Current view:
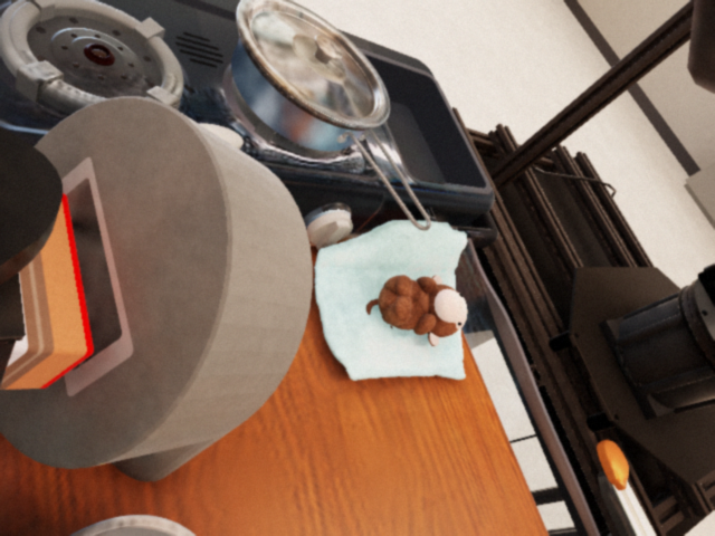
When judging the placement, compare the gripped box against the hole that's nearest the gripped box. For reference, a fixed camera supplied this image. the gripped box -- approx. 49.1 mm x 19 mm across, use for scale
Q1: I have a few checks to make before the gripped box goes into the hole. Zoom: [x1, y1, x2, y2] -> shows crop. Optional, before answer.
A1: [0, 110, 420, 530]
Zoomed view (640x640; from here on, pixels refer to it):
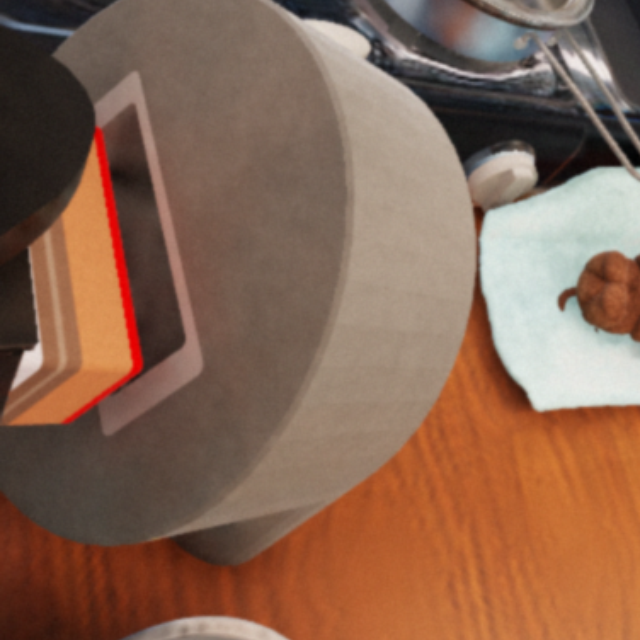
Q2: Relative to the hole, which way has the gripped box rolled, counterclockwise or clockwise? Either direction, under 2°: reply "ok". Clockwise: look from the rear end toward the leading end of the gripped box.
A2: ok
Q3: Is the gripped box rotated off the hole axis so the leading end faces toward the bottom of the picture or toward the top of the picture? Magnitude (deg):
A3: 1° down
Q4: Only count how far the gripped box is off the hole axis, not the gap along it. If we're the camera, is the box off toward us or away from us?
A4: away from us
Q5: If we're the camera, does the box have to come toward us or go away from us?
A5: toward us
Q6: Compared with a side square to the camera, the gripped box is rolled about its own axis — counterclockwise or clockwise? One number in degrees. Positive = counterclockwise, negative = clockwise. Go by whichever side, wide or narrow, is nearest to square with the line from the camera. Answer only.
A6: +34
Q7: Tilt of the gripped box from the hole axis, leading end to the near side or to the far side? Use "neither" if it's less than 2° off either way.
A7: neither
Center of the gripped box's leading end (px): (89, 268)
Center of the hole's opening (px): (121, 243)
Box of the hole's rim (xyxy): [65, 100, 188, 398]
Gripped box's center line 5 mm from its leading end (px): (60, 263)
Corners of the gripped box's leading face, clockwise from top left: (39, 179), (105, 127), (150, 376), (71, 424)
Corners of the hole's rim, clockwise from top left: (65, 154), (134, 100), (188, 349), (107, 398)
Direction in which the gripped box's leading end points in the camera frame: [0.41, 0.20, 0.89]
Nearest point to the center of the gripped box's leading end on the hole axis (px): (106, 240)
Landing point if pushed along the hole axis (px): (105, 270)
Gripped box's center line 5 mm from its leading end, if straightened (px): (60, 264)
